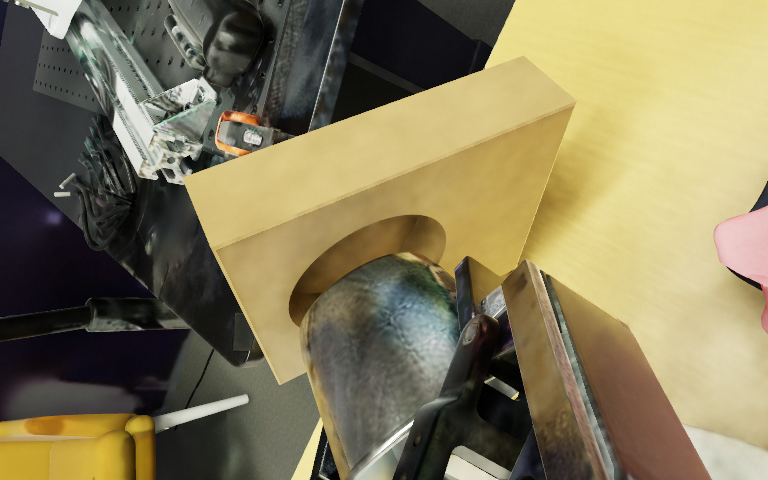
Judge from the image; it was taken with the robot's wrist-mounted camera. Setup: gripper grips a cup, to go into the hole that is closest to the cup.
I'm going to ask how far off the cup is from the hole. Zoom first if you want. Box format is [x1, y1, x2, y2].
[170, 100, 550, 480]
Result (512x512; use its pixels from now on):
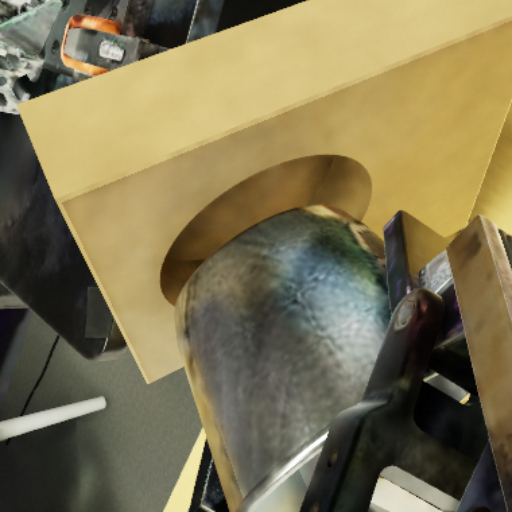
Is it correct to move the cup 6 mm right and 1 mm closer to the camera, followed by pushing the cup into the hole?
Not yet. Tilt the cup's tail end 2° left and 3° closer to the camera, pivoting on its leading end. Then make that move, and guide it straight in.
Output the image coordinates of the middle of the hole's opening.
[271, 240]
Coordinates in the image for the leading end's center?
[263, 269]
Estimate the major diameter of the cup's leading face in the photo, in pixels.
201
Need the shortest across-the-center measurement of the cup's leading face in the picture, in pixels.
82
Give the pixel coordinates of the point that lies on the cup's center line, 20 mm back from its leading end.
[299, 326]
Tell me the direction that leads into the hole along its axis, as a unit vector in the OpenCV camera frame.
[-0.47, -0.71, 0.52]
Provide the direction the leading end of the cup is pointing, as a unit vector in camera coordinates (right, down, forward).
[-0.51, -0.72, 0.48]
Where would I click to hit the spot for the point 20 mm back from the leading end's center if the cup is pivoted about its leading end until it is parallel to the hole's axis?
[296, 326]
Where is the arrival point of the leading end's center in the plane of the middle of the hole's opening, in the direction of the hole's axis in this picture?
[254, 253]
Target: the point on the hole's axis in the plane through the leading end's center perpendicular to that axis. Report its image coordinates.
[280, 255]
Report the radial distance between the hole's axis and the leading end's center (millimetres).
6
